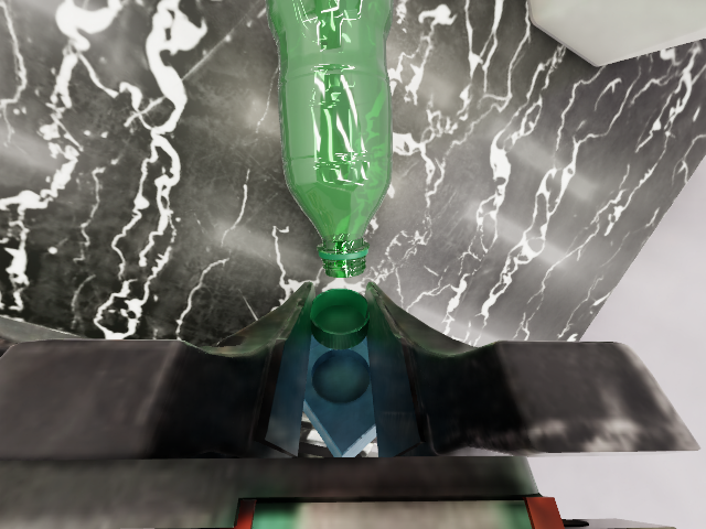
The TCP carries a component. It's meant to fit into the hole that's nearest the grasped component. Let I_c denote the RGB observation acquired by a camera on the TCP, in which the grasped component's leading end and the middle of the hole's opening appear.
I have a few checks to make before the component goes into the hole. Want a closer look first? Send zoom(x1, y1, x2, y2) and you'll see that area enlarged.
zoom(260, 260, 410, 410)
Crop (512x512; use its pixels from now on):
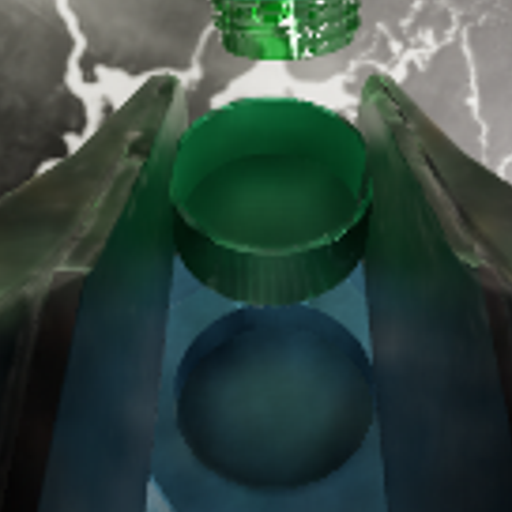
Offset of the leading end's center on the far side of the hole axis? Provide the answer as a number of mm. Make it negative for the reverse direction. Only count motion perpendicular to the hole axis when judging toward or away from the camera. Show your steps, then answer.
Leading end at [271, 226], hole at [275, 388]
Gap along the axis ≈ 35.0 mm
Pushed straight in, it lands at [272, 360]
Its miss has a component of 27.8 px to the far side
Scale that way ≈ 5.32 px/mm
Offset = 27.8 / 5.32 = 5.2 mm
=> +5.2
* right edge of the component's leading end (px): [369, 225]
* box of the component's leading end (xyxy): [172, 153, 369, 311]
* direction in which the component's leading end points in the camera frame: [-0.04, 0.78, 0.63]
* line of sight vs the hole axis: 31°
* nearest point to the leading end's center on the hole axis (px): [275, 254]
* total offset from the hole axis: 5.3 mm
